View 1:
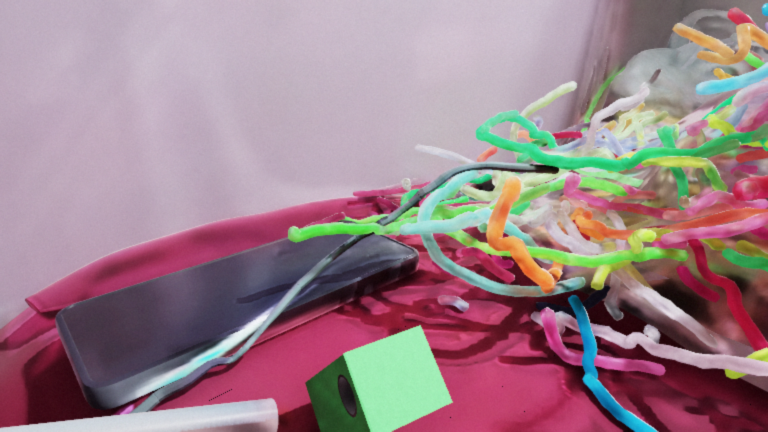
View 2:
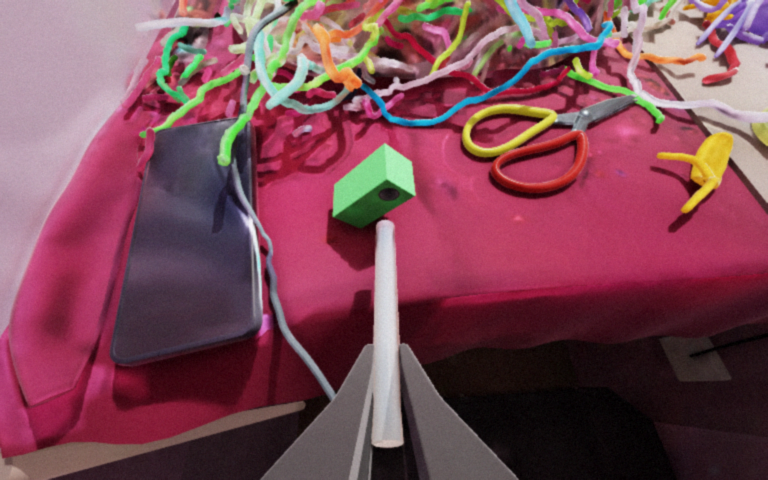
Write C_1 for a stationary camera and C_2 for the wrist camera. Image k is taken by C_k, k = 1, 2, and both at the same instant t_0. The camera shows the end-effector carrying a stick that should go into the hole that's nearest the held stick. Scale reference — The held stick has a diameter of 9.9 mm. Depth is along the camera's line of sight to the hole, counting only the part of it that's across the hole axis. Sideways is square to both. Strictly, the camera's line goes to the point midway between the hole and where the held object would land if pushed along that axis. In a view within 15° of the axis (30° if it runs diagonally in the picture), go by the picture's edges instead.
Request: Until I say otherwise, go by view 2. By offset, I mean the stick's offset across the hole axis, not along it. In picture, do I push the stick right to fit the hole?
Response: Yes
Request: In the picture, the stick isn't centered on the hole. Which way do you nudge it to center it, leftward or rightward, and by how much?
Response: Rightward, 3.1 mm
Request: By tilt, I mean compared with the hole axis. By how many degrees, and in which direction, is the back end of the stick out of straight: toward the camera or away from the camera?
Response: 17°, toward the camera
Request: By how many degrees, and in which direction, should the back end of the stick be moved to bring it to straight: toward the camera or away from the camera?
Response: 17°, away from the camera
